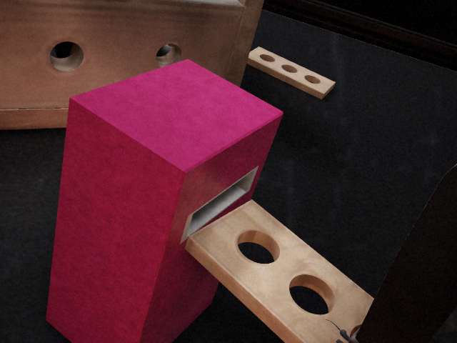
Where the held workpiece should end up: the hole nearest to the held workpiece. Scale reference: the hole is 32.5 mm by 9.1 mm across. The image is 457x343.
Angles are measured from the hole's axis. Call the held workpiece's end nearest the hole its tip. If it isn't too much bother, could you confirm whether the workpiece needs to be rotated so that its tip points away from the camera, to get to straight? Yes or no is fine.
No

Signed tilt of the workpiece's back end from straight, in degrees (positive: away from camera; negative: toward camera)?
-5°

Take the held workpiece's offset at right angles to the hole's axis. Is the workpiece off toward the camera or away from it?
away

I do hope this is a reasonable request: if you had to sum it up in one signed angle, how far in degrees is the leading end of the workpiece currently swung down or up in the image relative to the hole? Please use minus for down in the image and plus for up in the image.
+7°

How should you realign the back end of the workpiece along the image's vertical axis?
Tilt it up

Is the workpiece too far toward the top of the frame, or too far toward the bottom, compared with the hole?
Too far toward the bottom

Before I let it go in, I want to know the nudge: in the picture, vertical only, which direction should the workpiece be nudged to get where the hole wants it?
Up

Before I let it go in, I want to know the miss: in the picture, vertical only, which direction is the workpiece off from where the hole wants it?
Down

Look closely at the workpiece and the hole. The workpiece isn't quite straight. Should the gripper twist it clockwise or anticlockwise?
clockwise

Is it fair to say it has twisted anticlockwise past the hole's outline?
Yes

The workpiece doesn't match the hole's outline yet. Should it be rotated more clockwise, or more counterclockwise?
It should be rotated more clockwise.
